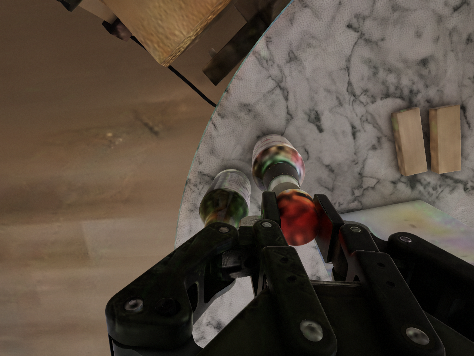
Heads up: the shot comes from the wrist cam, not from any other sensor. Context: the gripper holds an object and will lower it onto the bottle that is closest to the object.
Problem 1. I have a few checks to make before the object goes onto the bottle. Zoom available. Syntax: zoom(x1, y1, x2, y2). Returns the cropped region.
zoom(250, 140, 350, 240)
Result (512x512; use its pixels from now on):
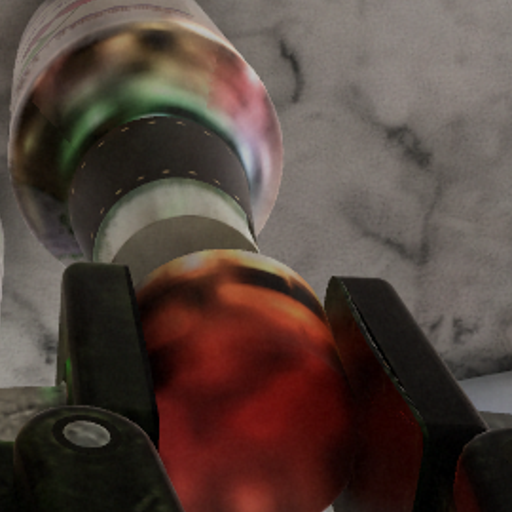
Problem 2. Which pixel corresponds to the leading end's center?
[218, 346]
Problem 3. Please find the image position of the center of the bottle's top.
[187, 295]
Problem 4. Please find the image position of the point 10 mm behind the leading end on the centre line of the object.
[230, 393]
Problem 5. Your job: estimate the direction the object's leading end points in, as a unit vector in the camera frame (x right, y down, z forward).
[0.04, -0.41, 0.91]
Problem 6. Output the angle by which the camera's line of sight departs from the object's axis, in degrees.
31°
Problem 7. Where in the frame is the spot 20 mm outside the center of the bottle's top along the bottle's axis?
[204, 351]
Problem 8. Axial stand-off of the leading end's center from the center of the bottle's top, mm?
20.0 mm
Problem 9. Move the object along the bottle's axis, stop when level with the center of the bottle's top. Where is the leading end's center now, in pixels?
[199, 291]
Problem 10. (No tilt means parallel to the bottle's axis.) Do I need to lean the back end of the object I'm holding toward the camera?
Yes.
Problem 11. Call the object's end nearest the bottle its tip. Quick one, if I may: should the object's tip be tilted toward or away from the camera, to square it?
Away
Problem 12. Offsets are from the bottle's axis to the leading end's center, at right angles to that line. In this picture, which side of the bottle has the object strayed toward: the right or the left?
It has strayed toward the right.
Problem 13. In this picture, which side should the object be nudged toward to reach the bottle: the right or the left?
It should be nudged toward the left.
